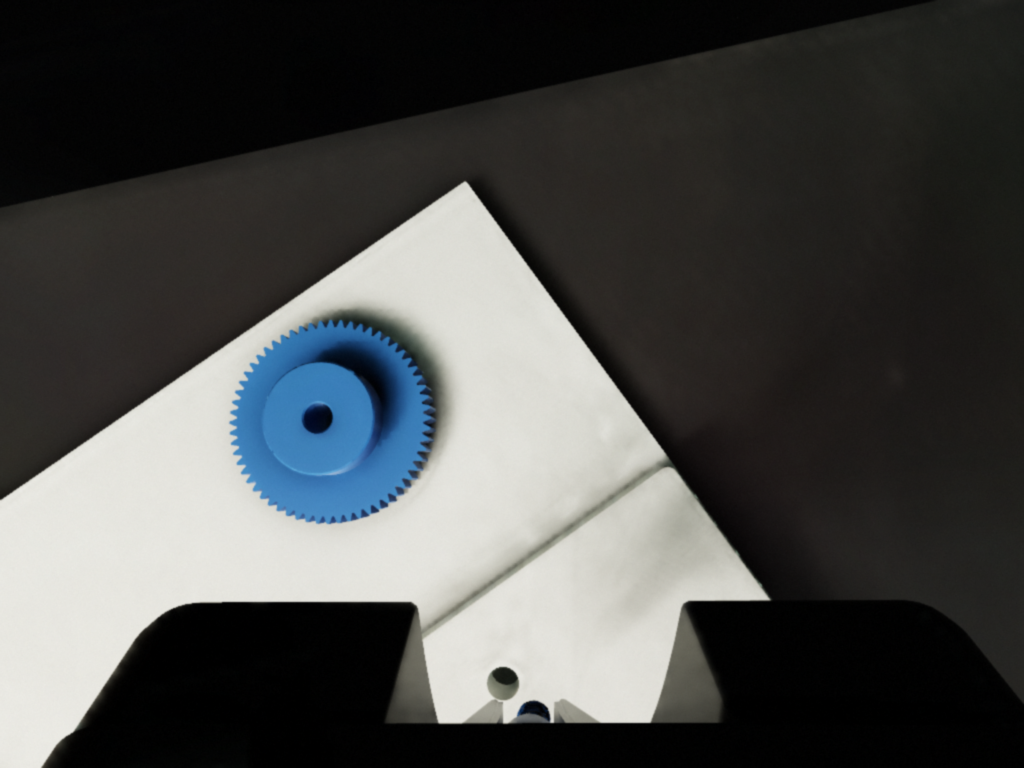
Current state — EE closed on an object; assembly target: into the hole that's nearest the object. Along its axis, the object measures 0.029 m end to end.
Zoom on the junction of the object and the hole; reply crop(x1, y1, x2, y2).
crop(460, 610, 610, 760)
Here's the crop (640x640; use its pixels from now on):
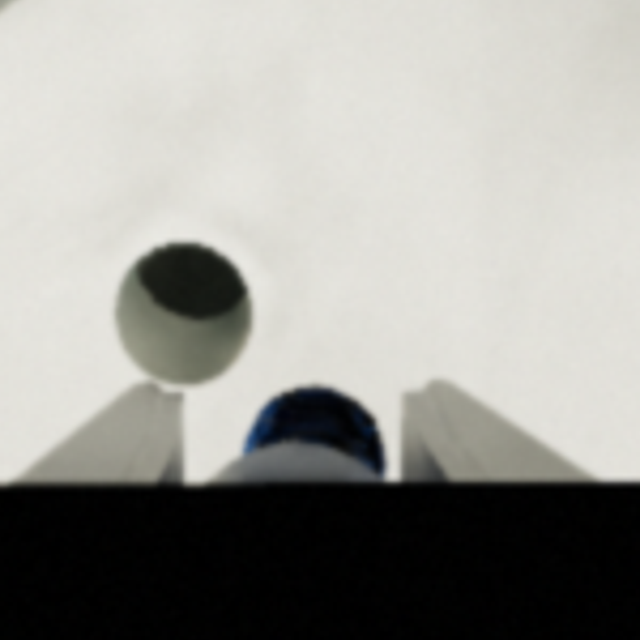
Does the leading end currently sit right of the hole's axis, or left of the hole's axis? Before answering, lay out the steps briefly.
Leading end at (314, 459), hole at (184, 313)
Gap along the axis ≈ 26.9 mm
Pushed straight in, it lands at (322, 317)
Its miss has a component of 138.1 px right
Scale that way ≈ 15.22 px/mm
Offset = 138.1 / 15.22 = 9.1 mm
Answer: Right
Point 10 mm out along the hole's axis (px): (173, 361)
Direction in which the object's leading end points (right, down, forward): [0.07, 0.19, 0.98]
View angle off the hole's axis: 16°
